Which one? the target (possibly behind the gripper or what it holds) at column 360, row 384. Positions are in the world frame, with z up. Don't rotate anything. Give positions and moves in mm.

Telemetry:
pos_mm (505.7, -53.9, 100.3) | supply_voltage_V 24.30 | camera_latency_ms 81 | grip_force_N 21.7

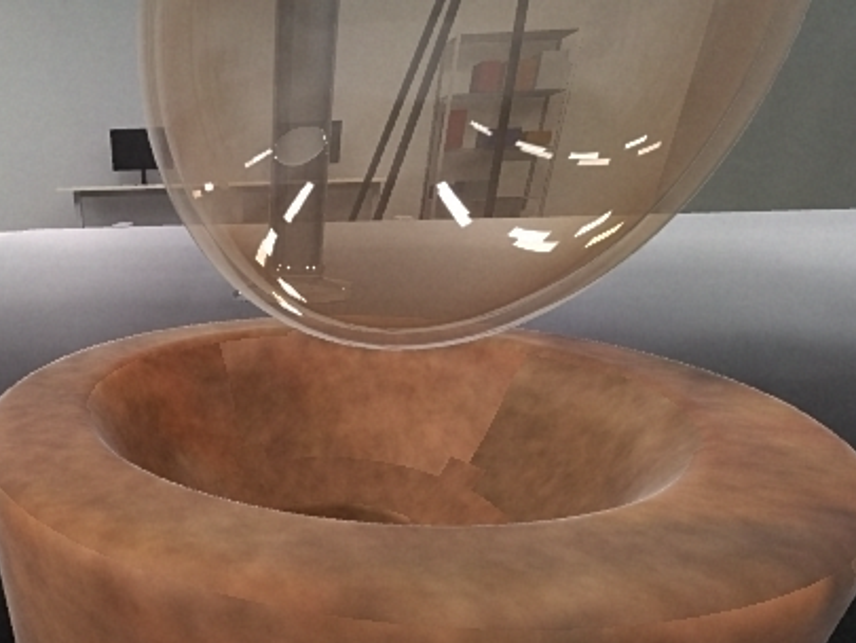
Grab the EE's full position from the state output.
(505.7, -53.9, 100.3)

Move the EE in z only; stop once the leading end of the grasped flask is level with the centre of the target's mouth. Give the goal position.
(505.7, -53.9, 96.4)
